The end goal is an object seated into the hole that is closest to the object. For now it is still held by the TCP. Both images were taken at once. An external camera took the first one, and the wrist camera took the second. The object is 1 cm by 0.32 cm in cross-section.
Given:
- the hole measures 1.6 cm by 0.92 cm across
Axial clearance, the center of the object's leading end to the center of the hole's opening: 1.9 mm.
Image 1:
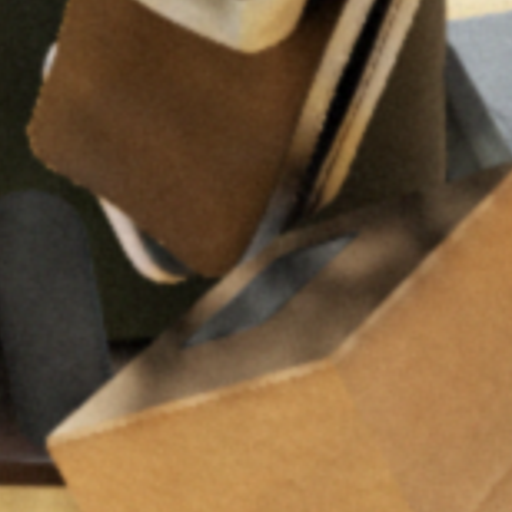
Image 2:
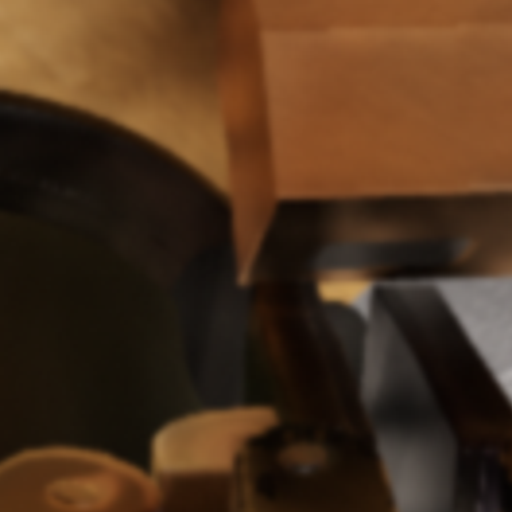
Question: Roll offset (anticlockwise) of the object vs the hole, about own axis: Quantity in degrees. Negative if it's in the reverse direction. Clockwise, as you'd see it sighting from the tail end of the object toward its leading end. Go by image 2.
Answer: -13
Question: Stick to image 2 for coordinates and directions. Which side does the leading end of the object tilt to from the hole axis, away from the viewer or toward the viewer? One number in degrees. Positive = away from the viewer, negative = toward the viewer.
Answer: 0
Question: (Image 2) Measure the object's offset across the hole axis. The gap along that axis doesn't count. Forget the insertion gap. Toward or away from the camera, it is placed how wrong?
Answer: Too far away from the camera
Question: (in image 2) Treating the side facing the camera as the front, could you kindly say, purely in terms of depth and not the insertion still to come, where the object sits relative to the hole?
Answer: Behind it
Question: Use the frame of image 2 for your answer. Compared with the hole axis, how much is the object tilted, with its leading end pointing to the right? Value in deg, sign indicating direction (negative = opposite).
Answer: 3
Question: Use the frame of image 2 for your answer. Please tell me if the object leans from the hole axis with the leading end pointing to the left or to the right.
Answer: right
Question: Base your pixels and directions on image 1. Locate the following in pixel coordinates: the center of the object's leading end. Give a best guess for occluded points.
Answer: [196, 271]
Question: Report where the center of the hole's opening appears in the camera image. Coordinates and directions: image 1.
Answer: [270, 288]
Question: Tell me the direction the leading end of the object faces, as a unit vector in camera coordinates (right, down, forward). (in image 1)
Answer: [0.43, 0.90, 0.11]
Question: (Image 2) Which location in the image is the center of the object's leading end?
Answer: [325, 302]
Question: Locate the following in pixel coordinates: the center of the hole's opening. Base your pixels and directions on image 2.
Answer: [390, 254]
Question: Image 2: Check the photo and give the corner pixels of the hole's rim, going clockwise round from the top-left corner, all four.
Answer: [324, 244], [474, 239], [453, 264], [310, 269]
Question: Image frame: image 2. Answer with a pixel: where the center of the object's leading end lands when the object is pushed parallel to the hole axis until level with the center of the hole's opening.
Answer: [323, 285]
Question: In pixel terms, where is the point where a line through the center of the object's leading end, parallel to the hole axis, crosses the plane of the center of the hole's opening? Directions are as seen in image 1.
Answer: [206, 289]
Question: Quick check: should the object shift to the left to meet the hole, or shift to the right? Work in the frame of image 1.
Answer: It should shift to the right.
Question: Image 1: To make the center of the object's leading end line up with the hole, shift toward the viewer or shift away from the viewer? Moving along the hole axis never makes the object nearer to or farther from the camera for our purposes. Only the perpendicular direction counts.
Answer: toward
